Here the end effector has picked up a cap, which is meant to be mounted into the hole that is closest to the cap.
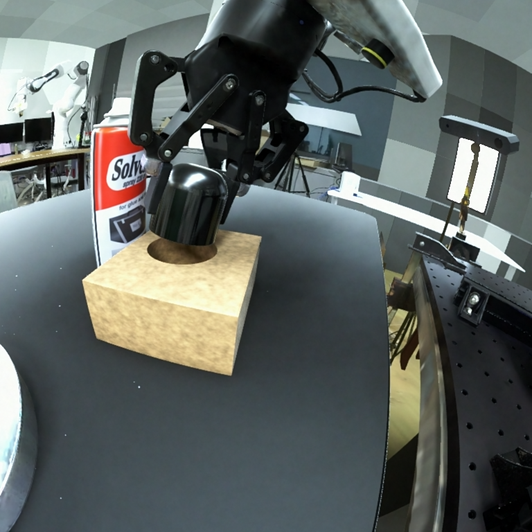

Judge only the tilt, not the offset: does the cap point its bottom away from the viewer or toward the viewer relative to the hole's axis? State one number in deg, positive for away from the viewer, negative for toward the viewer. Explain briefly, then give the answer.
If it were straight, the cap would be seen about 70° from end-on
It's seen about 74° from end-on
Its back end leans 74 - 70 = 4° away from the viewer, so its bottom points toward the viewer
Answer: -4
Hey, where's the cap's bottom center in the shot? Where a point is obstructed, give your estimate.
(181, 232)
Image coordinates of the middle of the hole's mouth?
(182, 248)
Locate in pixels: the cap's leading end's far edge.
(181, 224)
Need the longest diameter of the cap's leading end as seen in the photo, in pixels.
68 px
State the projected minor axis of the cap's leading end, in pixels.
19 px
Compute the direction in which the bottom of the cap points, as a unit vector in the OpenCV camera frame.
[-0.32, 0.90, 0.30]
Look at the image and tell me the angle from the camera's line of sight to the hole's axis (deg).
66 deg
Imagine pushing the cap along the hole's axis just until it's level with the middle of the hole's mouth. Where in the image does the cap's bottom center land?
(181, 246)
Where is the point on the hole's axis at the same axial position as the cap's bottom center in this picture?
(182, 234)
